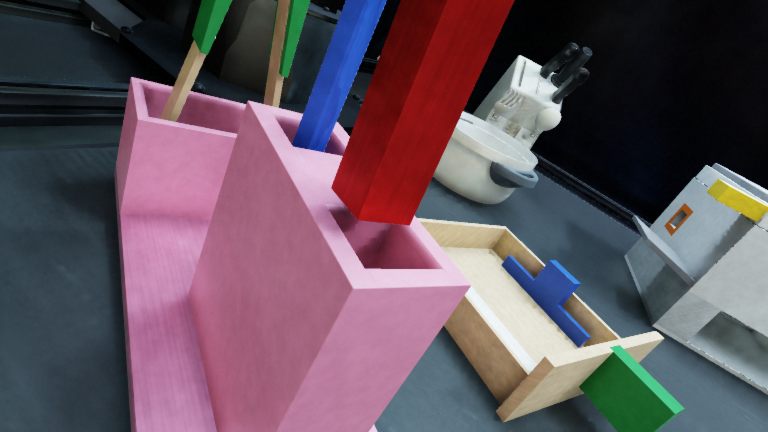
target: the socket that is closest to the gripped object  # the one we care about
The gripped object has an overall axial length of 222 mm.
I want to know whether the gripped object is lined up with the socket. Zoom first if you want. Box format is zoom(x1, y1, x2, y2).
zoom(160, 0, 500, 340)
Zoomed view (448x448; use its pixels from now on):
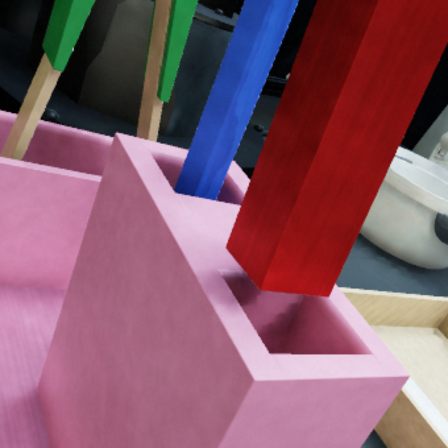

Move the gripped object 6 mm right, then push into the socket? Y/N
No. Swing the gripped object's top 4 deg right and 4 deg to the near side, pivoting on its leading end. Then make that move, and guide it straight in.

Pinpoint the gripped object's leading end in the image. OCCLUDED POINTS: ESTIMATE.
(276, 273)

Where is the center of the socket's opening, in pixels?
(295, 311)

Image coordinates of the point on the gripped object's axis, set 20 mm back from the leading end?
(319, 170)

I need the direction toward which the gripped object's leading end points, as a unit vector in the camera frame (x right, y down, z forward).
[-0.37, 0.85, 0.37]

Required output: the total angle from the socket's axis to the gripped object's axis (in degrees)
6
